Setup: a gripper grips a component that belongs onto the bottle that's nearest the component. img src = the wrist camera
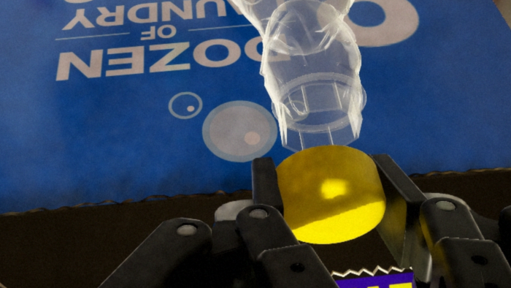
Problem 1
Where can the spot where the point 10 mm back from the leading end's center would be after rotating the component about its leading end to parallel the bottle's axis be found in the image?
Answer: [329, 205]
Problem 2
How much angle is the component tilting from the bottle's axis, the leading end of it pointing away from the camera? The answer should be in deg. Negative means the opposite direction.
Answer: +7
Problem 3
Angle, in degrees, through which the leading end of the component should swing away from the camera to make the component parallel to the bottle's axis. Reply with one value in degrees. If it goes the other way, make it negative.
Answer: -7
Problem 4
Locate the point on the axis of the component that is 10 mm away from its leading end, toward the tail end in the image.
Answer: [328, 203]
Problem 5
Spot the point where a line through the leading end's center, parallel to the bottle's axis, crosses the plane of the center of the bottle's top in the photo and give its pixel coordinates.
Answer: [313, 129]
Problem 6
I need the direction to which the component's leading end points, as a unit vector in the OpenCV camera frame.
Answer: [-0.06, -0.74, 0.67]
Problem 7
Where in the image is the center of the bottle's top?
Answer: [321, 133]
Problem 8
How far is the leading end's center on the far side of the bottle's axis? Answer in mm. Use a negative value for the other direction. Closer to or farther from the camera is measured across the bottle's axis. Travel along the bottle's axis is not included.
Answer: -3.8
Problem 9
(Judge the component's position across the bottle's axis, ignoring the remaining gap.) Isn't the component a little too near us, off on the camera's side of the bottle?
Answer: Yes
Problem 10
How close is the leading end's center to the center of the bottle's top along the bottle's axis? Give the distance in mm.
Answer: 20.6 mm
